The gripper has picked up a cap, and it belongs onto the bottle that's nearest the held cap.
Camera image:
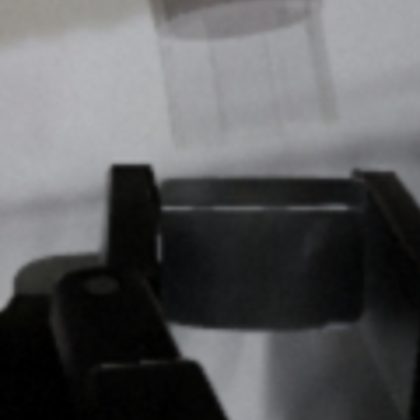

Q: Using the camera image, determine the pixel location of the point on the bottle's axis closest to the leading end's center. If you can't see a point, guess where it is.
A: [262, 180]
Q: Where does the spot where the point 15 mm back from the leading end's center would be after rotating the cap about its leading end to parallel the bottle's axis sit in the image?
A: [276, 281]
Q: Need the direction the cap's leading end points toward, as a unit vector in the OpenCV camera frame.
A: [0.01, -0.98, 0.19]
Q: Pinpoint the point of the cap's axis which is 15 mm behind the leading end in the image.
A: [263, 282]
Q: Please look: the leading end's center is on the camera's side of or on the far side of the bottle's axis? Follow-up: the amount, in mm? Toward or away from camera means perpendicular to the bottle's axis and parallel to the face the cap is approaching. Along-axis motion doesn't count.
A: Can't tell exactly from this view: probably between 4.0 mm to the camera's side and 21.0 mm to the far side. A closer look or another angle would help.
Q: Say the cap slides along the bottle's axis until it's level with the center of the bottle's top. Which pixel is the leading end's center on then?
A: [253, 136]
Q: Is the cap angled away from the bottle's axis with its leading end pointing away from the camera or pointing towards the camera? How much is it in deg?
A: 0°
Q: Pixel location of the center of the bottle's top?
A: [255, 136]
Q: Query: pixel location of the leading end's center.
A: [260, 180]
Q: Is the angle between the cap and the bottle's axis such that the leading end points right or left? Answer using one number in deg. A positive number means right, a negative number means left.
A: 8
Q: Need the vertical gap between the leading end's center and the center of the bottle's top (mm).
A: 6.7
